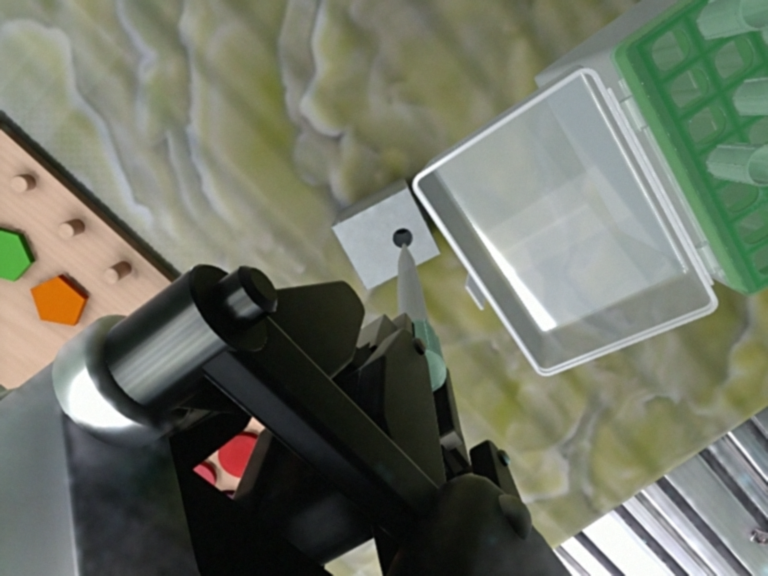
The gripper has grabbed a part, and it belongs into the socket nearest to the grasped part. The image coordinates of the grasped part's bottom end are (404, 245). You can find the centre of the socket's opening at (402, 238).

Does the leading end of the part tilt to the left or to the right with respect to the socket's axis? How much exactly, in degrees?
1° right
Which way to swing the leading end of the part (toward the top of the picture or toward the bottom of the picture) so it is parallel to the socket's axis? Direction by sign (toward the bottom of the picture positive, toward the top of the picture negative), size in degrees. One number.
1
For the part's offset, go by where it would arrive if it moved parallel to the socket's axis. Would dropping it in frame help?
No
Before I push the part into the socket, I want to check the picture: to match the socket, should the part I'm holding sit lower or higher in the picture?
higher
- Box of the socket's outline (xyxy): [392, 228, 412, 248]
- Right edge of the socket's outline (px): (412, 238)
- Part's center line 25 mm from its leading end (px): (405, 256)
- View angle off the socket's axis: 13°
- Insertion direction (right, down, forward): [0.00, -0.31, 0.95]
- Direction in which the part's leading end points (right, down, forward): [0.01, -0.32, 0.95]
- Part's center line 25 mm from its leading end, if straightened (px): (406, 256)
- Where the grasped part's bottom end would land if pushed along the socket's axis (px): (403, 242)
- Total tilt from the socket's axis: 1°
